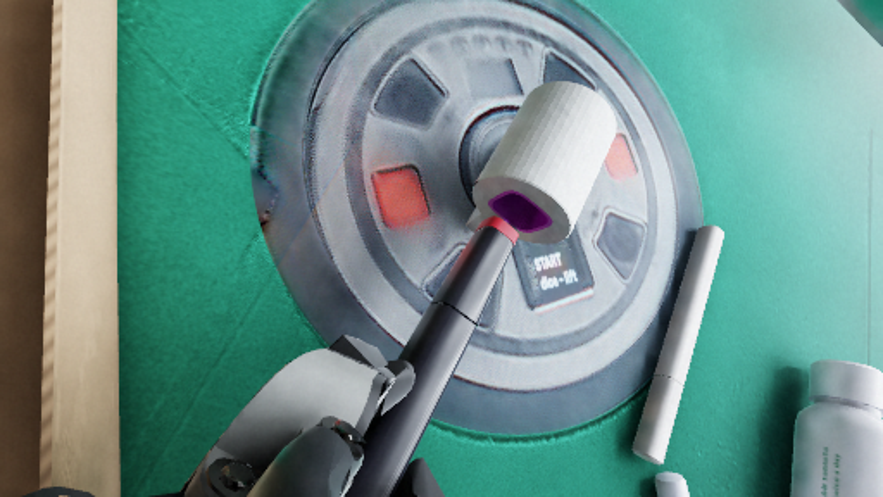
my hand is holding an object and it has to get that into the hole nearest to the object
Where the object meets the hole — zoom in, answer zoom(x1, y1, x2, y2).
zoom(380, 100, 620, 340)
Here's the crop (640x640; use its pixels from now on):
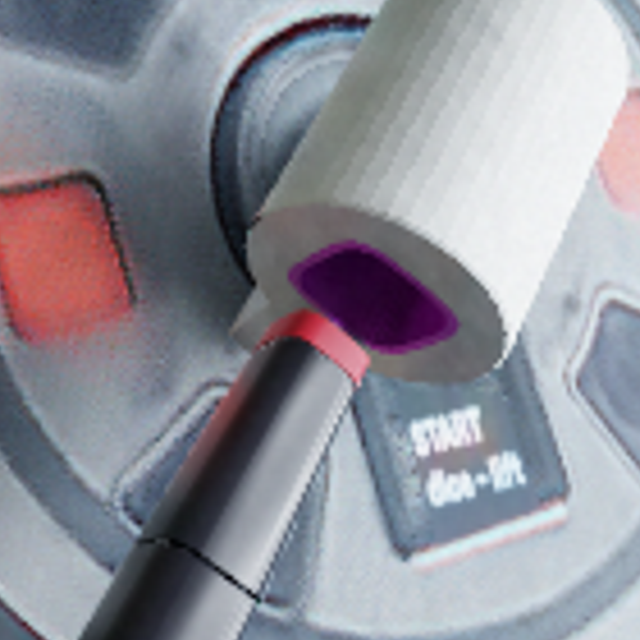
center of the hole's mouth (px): (370, 301)
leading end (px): (320, 340)
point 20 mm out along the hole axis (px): (309, 418)
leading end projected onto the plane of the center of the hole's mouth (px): (350, 283)
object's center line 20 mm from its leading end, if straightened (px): (254, 463)
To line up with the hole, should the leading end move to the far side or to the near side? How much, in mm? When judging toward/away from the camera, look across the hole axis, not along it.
1.7 mm to the far side
